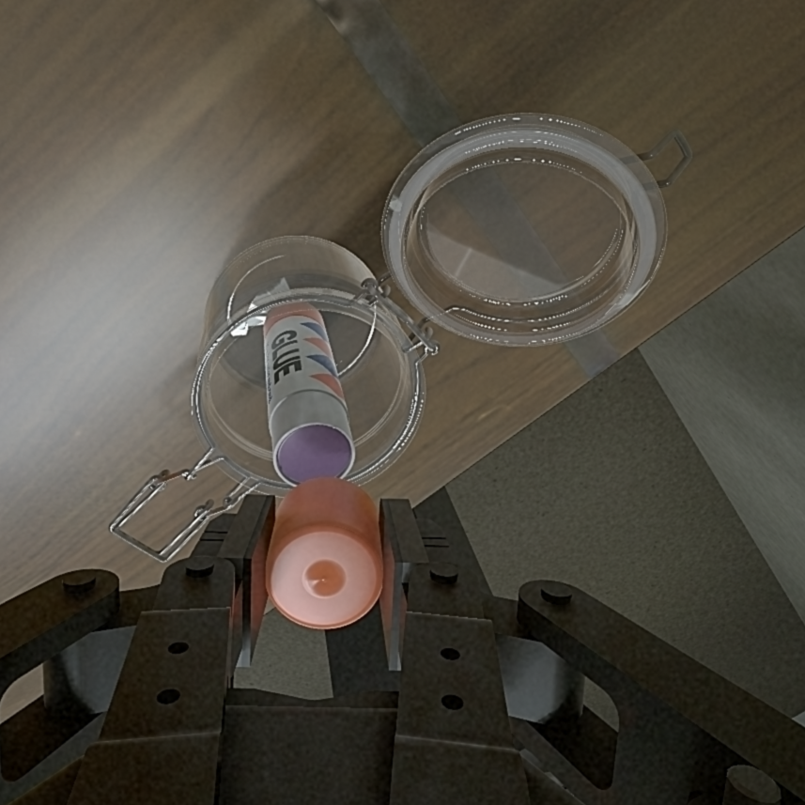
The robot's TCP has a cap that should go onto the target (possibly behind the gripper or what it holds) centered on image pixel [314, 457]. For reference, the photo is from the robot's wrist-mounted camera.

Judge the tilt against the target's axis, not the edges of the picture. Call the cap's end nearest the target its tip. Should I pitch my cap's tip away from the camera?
No.
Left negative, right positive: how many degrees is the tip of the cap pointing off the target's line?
6°
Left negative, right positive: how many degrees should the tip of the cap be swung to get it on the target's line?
-6°
